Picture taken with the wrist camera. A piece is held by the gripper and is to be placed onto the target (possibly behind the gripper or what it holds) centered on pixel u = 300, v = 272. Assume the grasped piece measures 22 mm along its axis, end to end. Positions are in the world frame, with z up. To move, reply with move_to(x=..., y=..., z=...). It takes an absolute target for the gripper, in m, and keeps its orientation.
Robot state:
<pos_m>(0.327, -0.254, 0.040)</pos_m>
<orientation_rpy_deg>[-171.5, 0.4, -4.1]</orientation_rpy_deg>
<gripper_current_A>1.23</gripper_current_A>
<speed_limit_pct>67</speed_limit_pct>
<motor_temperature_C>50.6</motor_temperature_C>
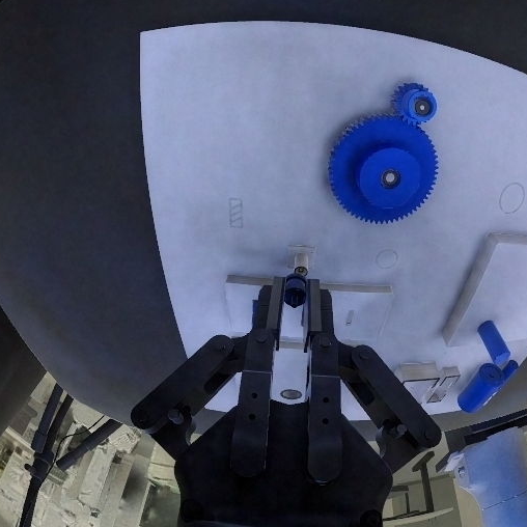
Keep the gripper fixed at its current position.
move_to(x=0.327, y=-0.254, z=0.040)
